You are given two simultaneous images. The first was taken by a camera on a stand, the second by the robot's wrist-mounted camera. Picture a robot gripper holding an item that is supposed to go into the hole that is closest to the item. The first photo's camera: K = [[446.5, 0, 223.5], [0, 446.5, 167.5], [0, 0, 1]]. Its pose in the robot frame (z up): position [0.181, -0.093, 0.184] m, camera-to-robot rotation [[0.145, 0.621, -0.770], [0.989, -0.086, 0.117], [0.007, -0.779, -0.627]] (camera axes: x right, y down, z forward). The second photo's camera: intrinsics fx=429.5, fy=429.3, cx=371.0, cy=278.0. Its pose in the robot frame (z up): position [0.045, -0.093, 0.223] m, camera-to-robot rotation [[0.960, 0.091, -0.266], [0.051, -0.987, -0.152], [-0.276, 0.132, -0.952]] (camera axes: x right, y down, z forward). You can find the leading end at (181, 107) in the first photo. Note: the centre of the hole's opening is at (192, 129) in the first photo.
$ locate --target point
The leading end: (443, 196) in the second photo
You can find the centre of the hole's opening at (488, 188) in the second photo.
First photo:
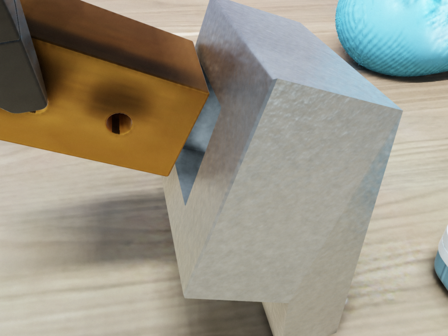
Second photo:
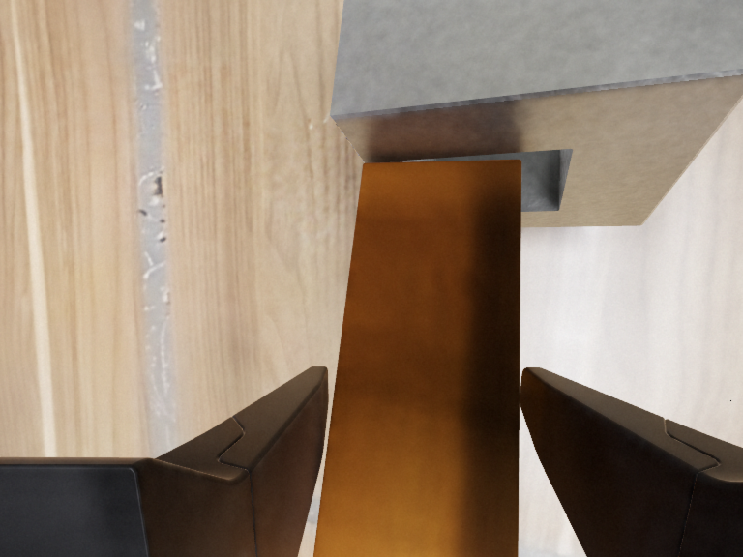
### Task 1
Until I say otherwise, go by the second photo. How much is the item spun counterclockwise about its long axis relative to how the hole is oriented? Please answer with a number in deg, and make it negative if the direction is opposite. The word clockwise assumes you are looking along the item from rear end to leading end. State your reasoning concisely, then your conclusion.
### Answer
Across its leading end, its midline runs from (377, 196) to (514, 195)
Matched to the hole, that would run from (378, 199) to (514, 192)
So it's rolled about 6° clockwise
=> -6

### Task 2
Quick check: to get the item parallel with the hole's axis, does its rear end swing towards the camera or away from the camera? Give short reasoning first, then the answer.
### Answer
If it were straight, the item would be seen about 67° from end-on
It's seen about 62° from end-on
Its rear end leans 67 - 62 = 5° towards the camera, so its leading end points away from the camera
=> Away

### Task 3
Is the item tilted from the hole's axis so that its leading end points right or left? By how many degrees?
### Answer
0 degrees

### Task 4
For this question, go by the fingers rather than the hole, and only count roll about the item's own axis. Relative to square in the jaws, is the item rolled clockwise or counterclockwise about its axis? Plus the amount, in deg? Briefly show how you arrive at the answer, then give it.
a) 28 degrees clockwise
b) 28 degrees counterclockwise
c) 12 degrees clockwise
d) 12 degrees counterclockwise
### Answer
Across its leading end, its midline runs from (377, 196) to (514, 195)
Square in the fingers, that would run from (375, 189) to (511, 202)
So it's rolled about 12° counterclockwise
=> d
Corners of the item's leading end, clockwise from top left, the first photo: (193, 40), (210, 93), (168, 177), (159, 118)
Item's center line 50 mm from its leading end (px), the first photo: (47, 68)
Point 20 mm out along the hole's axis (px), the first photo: (139, 119)
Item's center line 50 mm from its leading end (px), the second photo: (432, 367)
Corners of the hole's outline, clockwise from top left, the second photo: (402, 160), (573, 148), (559, 210), (431, 214)
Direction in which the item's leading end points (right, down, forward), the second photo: [0.11, -0.95, 0.28]
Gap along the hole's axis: 2.9 mm
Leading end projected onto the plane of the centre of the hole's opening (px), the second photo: (443, 187)
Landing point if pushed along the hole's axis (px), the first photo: (188, 109)
